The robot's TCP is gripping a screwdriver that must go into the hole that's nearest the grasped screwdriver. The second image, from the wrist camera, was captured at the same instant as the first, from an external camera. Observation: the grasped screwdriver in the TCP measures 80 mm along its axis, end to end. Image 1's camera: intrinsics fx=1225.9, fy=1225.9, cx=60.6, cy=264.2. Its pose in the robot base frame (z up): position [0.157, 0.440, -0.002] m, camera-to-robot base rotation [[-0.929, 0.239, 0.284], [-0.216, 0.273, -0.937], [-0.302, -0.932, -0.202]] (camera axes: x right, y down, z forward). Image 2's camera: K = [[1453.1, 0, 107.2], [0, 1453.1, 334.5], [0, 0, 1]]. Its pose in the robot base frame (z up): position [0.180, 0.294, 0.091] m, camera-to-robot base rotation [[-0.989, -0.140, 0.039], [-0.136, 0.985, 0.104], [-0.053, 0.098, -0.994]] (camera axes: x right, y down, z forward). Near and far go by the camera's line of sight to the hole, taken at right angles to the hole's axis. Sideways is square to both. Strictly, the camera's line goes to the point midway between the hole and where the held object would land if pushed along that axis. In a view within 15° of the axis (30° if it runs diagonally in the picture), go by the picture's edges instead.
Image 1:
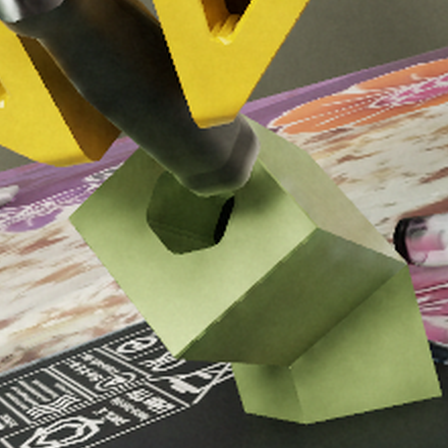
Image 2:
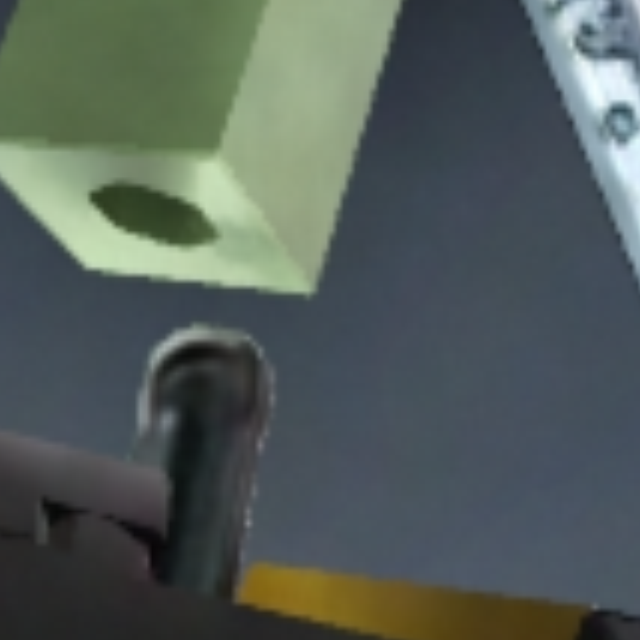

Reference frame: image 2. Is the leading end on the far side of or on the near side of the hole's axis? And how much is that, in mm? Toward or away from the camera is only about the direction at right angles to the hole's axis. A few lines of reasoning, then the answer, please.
Image 2: leading end at (218, 342), hole at (154, 216)
Image 1: leading end at (220, 159), hole at (189, 207)
Let g be the gap along the axis, d the offset away from image 2's camera, and s the offset to the right in image 2
s ≈ 8.2 mm
In image 2 it looks 7.8 mm out along the axis: 0.92 g + 0.38 d - 0.01 s = 7.8
In image 1 it looks -6.2 mm across the axis (down is positive): 0.86 d - 0.51 s = -6.2
Solving: g = 9.5 mm, d = -2.3 mm
Answer: 2.3 mm to the near side
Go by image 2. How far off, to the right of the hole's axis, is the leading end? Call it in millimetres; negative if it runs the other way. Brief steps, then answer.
Leading end at (218, 342), hole at (154, 216)
Gap along the axis ≈ 9.6 mm
Pushed straight in, it lands at (251, 236)
Its miss has a component of 98.9 px right
Scale that way ≈ 12.11 px/mm
Offset = 98.9 / 12.11 = 8.2 mm
Answer: 8.2
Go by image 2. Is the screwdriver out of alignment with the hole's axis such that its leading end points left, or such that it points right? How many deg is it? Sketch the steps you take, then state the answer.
Leading end at (218, 342)
10 mm back along its center line: (194, 458)
If it were straight, that would be at (181, 458)
The difference has a component of 12.4 px right
At about 12.96 px/mm, that's 12.4 / 12.96 = 1.0 mm
Its tail end leans asin(1.0 / 10) = 6° that way, so its leading end points left
Answer: 6° left
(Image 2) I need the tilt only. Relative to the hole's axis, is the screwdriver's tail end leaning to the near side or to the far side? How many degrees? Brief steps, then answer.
Leading end at (218, 342)
10 mm back along its center line: (194, 458)
If it were straight, that would be at (181, 458)
The difference has a component of 3.3 px to the near side
At about 3.15 px/mm, that's 3.3 / 3.15 = 1.0 mm
Its tail end leans asin(1.0 / 10) = 6° that way, so its leading end points to the far side
Answer: 6° to the near side
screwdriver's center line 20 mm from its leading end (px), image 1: (162, 99)
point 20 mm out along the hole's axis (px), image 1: (117, 183)
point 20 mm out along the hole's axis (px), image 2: (78, 437)
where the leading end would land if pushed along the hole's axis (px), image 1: (249, 172)
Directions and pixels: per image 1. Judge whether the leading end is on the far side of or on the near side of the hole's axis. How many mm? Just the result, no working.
5.4 mm to the near side
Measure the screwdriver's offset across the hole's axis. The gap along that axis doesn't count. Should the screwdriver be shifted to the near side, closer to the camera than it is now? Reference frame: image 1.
No
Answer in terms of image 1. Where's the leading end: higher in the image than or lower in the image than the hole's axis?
higher
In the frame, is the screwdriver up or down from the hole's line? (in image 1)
It's up from the line in the frame.
